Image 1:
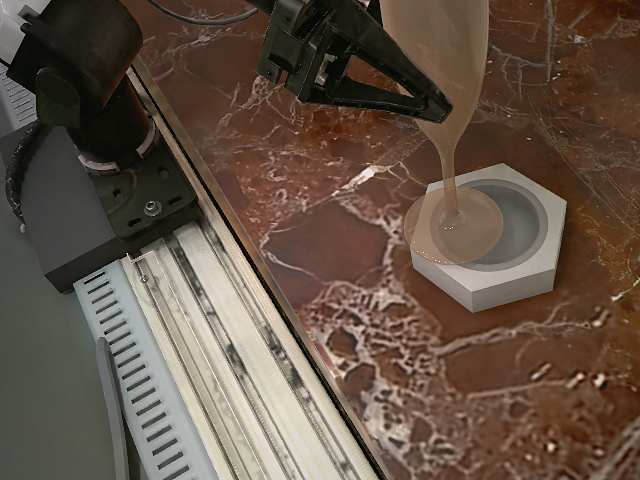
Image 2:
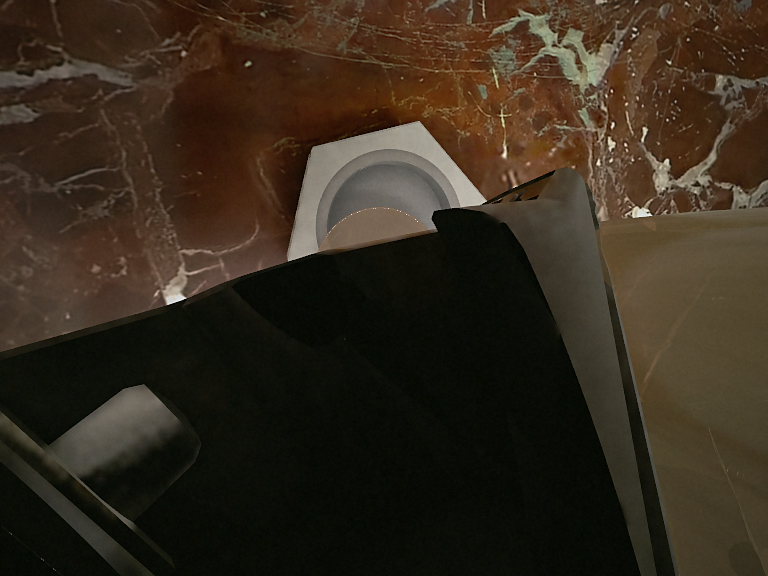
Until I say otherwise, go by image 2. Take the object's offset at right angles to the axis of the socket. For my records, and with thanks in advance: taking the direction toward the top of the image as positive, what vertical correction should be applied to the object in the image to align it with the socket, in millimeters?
+24.4 mm
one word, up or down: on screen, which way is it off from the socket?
down
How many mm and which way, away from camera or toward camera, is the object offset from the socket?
1.3 mm toward the camera.
